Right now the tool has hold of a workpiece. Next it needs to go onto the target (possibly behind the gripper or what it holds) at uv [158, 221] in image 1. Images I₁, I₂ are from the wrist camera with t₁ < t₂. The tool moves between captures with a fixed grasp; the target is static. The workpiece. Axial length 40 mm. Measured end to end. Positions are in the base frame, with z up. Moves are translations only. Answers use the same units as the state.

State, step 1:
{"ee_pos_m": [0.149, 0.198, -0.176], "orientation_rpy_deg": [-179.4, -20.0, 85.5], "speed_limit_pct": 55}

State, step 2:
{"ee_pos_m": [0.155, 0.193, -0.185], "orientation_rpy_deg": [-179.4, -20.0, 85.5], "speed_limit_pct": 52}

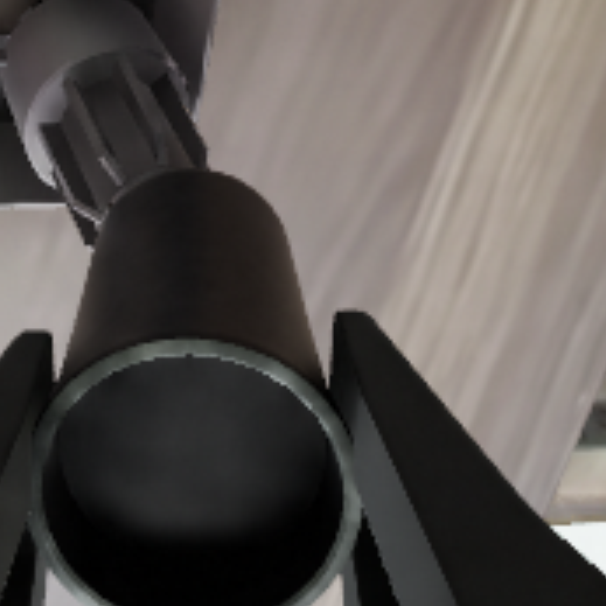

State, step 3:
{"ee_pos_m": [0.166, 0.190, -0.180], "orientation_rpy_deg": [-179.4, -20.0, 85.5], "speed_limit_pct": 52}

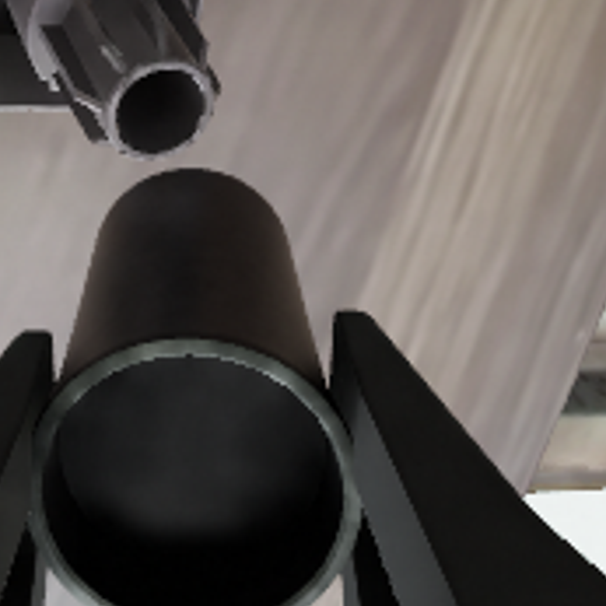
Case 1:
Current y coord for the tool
0.190 m
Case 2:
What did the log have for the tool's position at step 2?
[0.155, 0.193, -0.185]
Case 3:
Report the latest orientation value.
[-179.4, -20.0, 85.5]
